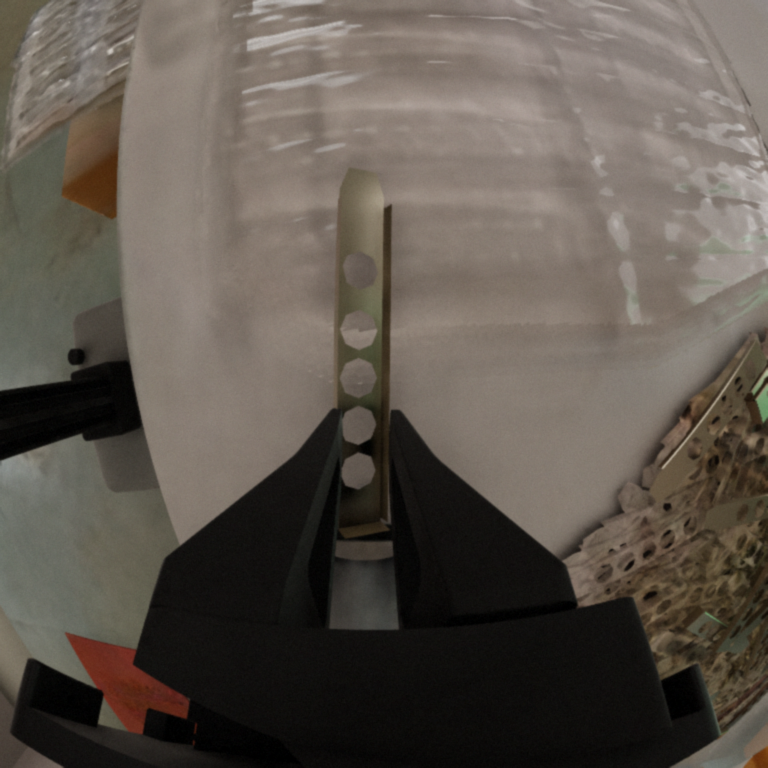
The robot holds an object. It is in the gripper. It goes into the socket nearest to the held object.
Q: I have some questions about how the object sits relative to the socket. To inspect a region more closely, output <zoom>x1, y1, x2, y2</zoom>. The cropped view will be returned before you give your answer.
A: <zoom>220, 340, 480, 600</zoom>
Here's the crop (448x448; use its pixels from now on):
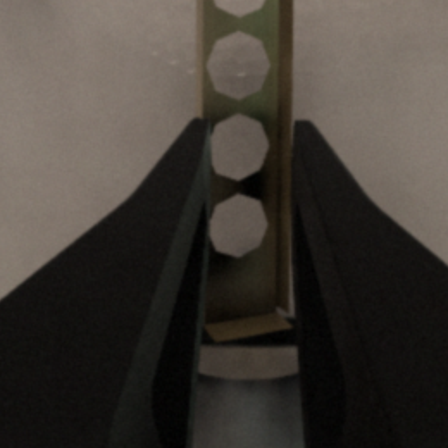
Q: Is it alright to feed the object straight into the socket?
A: Not yet. Twist the object 24° clockwise, as seen from its back end. Then guide it straight in.
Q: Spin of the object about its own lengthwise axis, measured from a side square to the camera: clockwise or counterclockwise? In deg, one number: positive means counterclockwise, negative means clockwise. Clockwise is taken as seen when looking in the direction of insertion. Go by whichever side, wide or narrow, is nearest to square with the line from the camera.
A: +24
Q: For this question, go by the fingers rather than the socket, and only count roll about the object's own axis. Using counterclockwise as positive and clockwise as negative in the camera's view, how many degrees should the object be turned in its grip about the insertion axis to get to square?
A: -24°
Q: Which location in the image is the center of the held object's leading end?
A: x=247, y=326
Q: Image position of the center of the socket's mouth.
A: x=248, y=331
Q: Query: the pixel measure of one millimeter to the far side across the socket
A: 2.4
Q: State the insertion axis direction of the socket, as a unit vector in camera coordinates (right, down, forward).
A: [-0.01, 1.00, 0.09]
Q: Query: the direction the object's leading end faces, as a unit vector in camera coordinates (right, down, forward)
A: [-0.02, 1.00, 0.09]
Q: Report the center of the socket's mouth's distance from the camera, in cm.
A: 12.8 cm
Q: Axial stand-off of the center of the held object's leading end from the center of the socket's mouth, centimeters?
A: 0.08 cm
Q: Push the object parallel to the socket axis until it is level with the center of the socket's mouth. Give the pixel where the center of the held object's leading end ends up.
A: x=247, y=329
